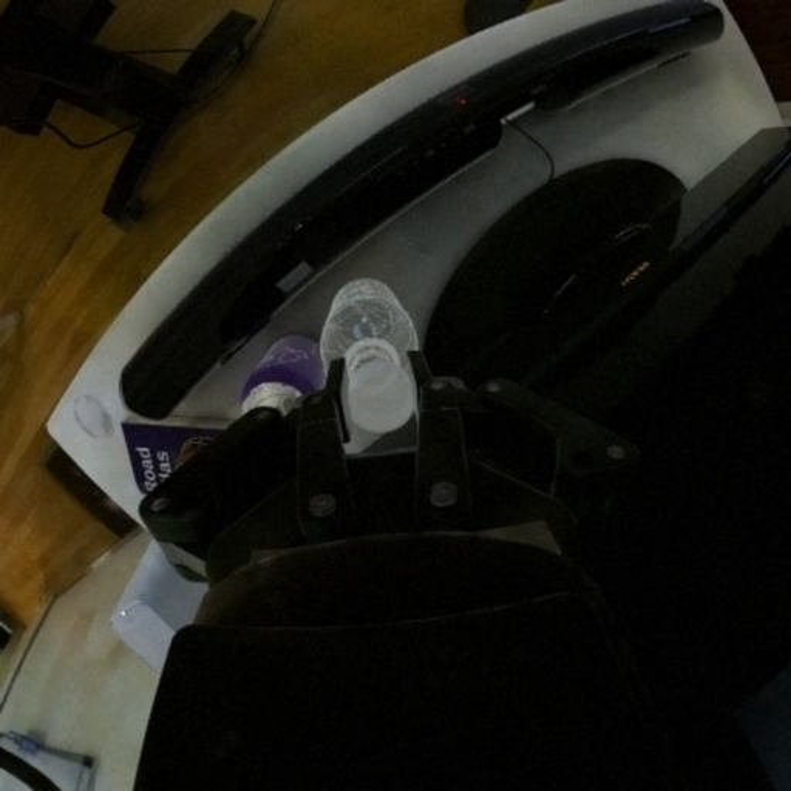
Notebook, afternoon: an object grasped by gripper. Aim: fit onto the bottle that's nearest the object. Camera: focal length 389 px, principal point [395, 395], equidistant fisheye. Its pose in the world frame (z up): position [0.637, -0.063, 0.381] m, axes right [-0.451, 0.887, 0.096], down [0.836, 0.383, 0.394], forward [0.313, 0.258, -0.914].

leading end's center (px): [380, 390]
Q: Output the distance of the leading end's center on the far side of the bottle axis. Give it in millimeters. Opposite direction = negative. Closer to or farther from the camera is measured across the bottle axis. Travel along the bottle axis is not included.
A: -3.4
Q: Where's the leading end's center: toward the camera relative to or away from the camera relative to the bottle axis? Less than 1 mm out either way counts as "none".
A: toward
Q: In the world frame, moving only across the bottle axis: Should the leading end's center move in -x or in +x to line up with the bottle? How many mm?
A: 4.2 mm +x
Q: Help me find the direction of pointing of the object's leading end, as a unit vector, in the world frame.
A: [-0.08, 0.00, -1.00]
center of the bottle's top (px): [372, 374]
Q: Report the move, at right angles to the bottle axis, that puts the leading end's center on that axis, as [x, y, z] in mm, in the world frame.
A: [4.2, -0.3, 0.0]
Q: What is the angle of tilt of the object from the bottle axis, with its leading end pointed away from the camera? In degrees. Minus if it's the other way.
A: -4
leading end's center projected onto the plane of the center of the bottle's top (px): [376, 367]
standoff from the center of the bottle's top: 30.4 mm
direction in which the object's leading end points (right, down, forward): [-0.06, -0.46, 0.89]
